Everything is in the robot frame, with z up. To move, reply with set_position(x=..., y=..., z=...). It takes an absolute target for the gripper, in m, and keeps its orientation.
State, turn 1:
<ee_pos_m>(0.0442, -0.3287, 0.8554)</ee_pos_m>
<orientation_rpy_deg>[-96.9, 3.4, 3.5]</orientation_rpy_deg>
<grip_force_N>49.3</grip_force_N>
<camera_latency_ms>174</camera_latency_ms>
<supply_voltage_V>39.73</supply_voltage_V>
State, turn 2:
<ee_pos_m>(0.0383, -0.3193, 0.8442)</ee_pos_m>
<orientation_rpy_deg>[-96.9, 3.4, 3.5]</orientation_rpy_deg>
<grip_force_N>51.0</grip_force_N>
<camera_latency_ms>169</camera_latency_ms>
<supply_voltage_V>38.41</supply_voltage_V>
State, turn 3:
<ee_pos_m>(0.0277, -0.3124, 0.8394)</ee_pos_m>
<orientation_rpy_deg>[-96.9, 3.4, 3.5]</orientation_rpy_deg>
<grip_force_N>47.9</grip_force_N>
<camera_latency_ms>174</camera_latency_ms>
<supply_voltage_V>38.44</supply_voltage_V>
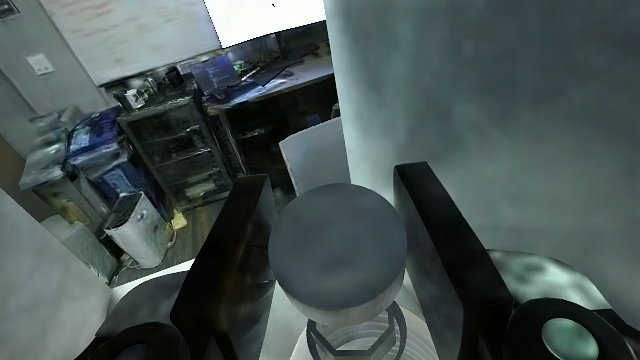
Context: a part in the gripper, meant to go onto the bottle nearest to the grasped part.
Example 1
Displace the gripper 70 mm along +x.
set_position(x=0.0977, y=-0.3124, z=0.8394)
